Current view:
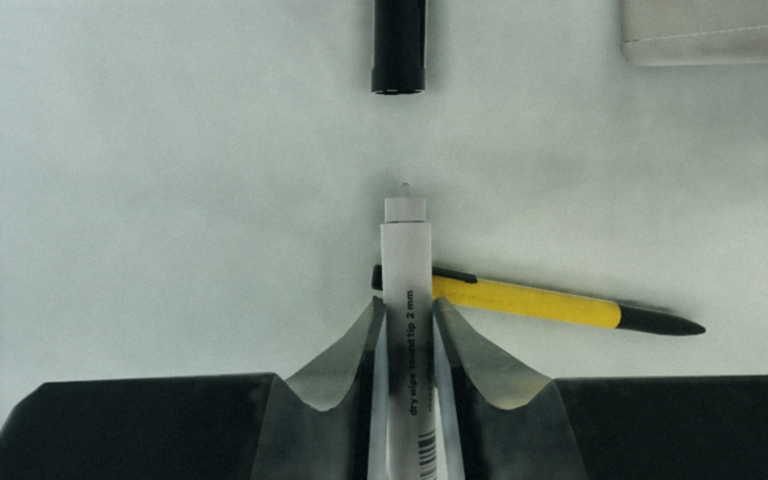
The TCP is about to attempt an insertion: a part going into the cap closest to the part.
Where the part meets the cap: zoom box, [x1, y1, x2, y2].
[220, 0, 570, 350]
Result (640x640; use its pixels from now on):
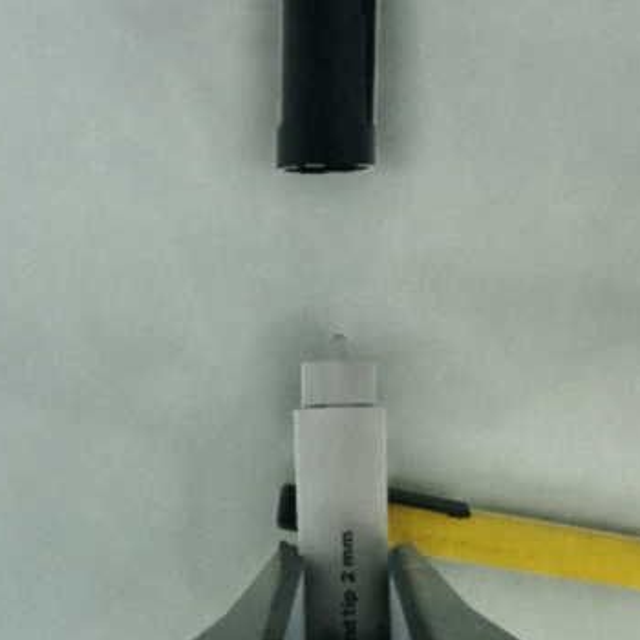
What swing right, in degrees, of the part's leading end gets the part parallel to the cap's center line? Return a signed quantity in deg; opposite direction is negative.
1
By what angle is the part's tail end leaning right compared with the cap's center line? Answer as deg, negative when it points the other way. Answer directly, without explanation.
1
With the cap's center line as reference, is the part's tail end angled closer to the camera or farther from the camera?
Closer
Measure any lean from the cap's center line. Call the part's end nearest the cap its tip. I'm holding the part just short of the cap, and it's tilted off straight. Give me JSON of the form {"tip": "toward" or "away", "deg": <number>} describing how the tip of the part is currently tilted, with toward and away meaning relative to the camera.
{"tip": "away", "deg": 14}
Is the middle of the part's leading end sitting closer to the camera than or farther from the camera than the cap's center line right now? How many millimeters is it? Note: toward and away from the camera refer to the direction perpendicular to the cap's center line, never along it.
Hard to tell from this view: somewhere between 10.0 mm closer and 5.0 mm farther. A closer look or another angle would help.
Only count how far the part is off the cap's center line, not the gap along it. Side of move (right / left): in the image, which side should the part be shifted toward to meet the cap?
Left
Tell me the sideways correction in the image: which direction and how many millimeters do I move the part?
Left, 1.5 mm
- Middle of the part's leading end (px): [338, 333]
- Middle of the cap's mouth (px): [326, 169]
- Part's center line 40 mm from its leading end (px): [345, 565]
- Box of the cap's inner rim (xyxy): [283, 165, 369, 172]
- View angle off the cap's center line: 85 degrees
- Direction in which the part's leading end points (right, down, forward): [-0.03, -1.00, 0.01]
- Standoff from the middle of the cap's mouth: 26.9 mm
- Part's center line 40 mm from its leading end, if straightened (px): [342, 550]
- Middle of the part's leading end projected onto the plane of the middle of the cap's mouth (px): [335, 170]
